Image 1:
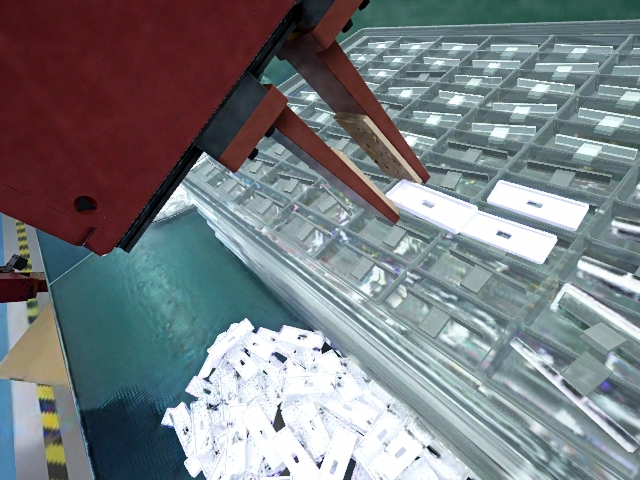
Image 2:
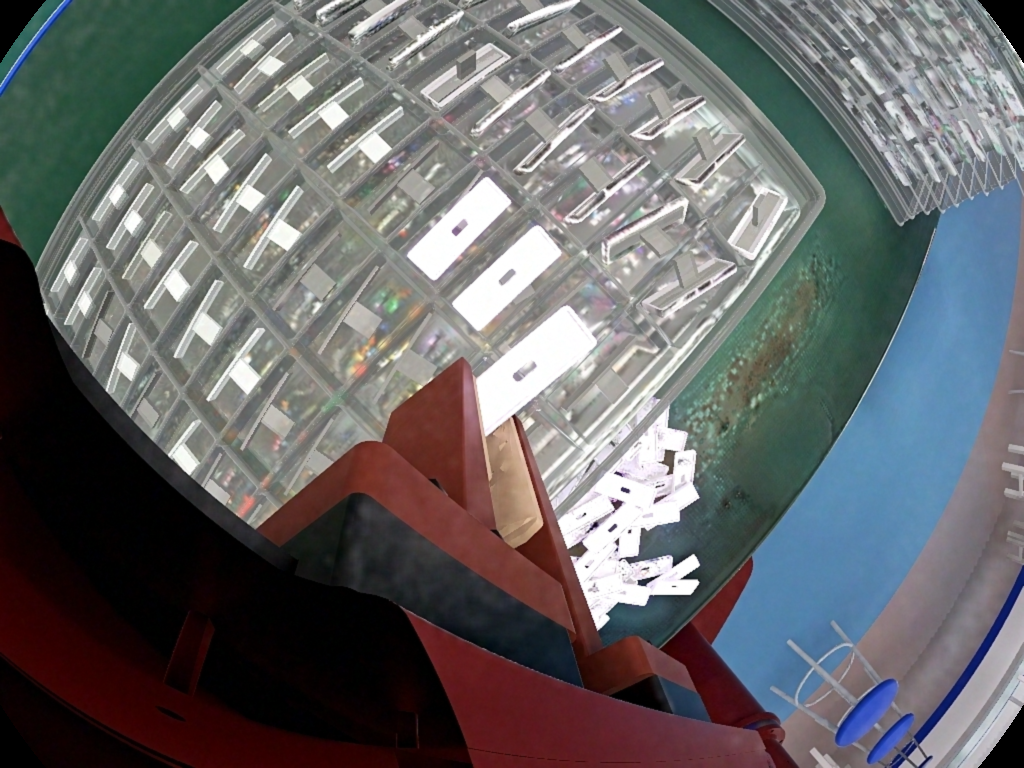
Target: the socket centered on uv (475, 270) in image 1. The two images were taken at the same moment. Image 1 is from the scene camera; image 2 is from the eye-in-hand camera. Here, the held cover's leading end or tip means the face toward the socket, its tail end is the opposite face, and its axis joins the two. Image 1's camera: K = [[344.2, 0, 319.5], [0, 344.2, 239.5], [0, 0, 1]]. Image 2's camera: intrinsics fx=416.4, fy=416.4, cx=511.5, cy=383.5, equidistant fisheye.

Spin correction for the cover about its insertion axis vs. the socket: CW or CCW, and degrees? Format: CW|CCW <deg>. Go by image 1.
CCW 5

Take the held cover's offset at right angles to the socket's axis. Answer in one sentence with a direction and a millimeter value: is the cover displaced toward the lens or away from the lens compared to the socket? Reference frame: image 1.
It is displaced 13 mm away from the lens.

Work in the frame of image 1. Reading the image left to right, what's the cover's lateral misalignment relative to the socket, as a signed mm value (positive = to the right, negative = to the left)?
-15 mm

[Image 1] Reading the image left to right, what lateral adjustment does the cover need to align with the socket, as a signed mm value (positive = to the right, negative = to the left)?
+15 mm

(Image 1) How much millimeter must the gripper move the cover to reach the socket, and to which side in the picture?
15 mm to the right

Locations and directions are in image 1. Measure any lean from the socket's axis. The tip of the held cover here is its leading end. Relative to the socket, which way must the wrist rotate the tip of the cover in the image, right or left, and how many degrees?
Left, 6 degrees

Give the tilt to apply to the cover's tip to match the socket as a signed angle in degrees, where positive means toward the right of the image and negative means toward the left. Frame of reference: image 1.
-6°

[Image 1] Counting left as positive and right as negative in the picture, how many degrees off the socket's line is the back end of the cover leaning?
6°
